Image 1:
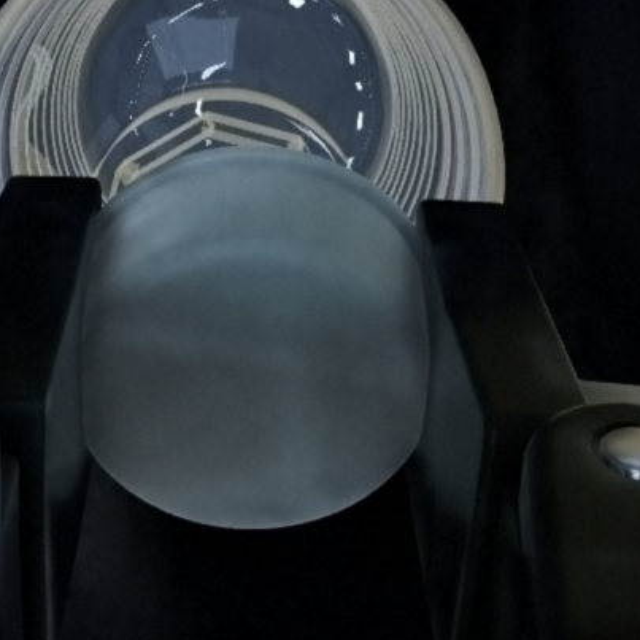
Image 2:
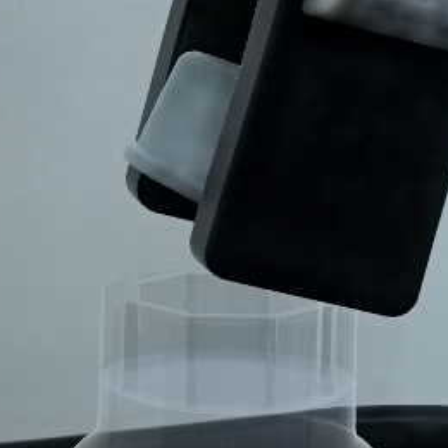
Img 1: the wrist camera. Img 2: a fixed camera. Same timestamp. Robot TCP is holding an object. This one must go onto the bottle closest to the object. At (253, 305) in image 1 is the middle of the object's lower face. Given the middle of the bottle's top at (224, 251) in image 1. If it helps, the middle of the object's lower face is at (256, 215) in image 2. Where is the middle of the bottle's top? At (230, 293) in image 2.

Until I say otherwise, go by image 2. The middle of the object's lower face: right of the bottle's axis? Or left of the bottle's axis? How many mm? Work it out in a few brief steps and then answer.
Leading end at (256, 215), bottle at (230, 293)
Gap along the axis ≈ 7.2 mm
Pushed straight on, it lands at (253, 286)
Its miss has a component of 23.3 px right
Scale that way ≈ 10.13 px/mm
Offset = 23.3 / 10.13 = 2.3 mm
=> right, 2.3 mm

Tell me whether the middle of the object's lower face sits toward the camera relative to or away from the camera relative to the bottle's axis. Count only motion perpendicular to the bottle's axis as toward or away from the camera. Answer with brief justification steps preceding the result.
Leading end at (256, 215), bottle at (230, 293)
Gap along the axis ≈ 7.2 mm
Pushed straight on, it lands at (253, 286)
Its miss has a component of 7.1 px away from the camera
Scale that way ≈ 2.23 px/mm
Offset = 7.1 / 2.23 = 3.2 mm
=> away

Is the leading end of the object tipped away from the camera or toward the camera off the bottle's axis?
toward

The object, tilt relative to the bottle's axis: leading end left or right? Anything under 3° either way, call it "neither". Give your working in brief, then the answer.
Leading end at (256, 215)
10 mm back along its center line: (297, 124)
If it were straight, that would be at (259, 116)
The difference has a component of 39.2 px right
At about 10.14 px/mm, that's 39.2 / 10.14 = 3.9 mm
Its tail end leans asin(3.9 / 10) = 23° that way, so its leading end points left
=> left
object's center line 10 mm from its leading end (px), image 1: (252, 383)
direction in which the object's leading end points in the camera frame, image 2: [-0.42, 0.91, 0.02]
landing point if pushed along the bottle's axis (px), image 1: (252, 288)
